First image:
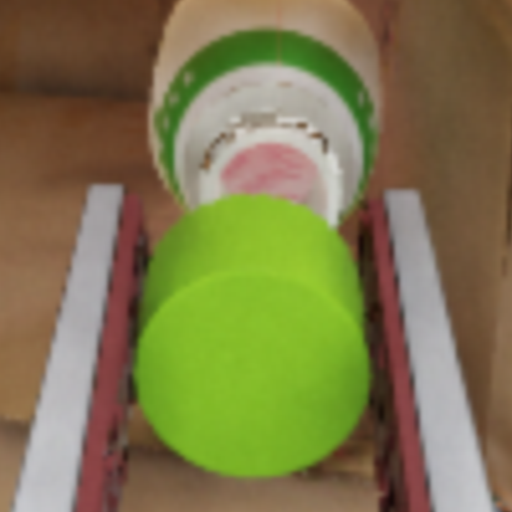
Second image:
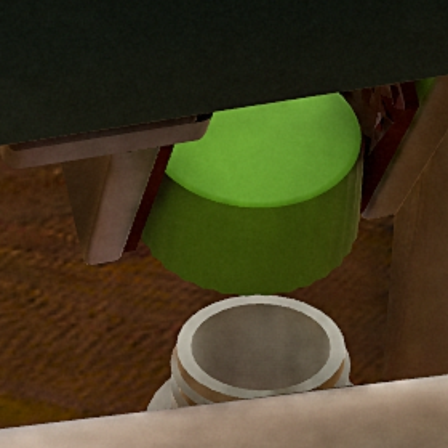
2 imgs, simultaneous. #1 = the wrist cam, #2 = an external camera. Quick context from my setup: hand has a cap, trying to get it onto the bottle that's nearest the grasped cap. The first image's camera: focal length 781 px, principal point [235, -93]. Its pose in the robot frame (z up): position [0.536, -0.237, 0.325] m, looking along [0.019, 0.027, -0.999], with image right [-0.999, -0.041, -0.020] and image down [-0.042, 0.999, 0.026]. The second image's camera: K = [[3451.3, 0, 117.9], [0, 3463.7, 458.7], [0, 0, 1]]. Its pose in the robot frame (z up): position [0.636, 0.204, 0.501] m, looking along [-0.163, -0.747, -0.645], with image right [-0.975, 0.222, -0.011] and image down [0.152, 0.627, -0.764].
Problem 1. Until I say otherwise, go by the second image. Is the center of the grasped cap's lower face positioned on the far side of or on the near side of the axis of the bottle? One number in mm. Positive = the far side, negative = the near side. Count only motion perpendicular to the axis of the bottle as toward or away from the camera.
-4
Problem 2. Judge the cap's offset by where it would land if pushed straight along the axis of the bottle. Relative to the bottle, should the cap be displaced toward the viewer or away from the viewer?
Away from the viewer
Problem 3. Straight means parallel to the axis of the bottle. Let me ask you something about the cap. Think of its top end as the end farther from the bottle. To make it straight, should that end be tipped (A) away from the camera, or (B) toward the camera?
A
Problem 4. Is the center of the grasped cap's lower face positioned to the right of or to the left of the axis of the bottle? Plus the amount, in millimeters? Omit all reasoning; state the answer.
left, 2 mm
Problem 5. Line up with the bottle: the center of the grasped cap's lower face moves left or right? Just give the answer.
right
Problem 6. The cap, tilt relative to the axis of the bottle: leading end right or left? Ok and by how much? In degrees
left, 2.5°
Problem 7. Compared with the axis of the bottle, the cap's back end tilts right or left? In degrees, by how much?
right, 2.5°
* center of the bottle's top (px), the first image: [270, 199]
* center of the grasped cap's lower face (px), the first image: [252, 292]
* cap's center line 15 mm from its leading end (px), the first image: [252, 370]
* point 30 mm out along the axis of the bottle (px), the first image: [276, 283]
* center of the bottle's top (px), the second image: [260, 346]
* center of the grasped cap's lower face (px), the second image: [247, 216]
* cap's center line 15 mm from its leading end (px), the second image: [253, 138]
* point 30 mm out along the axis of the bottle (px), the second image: [264, 179]
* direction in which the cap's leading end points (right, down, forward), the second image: [-0.03, 0.67, 0.74]
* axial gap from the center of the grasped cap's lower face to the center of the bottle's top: 26 mm
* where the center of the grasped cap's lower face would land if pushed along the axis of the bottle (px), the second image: [245, 363]
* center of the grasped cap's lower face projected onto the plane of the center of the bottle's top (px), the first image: [252, 216]
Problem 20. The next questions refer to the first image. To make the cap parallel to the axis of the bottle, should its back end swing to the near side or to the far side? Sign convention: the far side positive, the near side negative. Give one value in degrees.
-8.1
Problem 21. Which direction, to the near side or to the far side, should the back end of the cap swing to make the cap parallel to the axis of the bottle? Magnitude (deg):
near side, 8.1°
